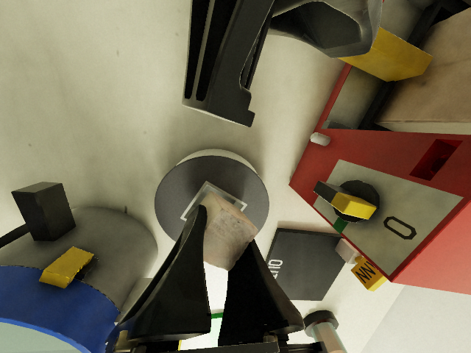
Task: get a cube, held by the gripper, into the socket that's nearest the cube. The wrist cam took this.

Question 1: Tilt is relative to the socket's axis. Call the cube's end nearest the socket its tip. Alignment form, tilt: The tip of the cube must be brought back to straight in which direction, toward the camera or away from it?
The tip must be brought back 10° toward the camera.
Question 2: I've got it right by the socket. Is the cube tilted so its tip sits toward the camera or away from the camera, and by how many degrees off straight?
Tip away from the camera, 10°
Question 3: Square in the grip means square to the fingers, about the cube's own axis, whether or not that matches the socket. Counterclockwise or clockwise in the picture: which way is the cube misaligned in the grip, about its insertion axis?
clockwise
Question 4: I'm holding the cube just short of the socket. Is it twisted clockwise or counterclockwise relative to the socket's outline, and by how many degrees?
Clockwise, 7 degrees.
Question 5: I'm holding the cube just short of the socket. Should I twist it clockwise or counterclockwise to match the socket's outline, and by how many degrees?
Counterclockwise, 7 degrees.
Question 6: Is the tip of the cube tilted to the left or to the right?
The tip is tilted to the left.
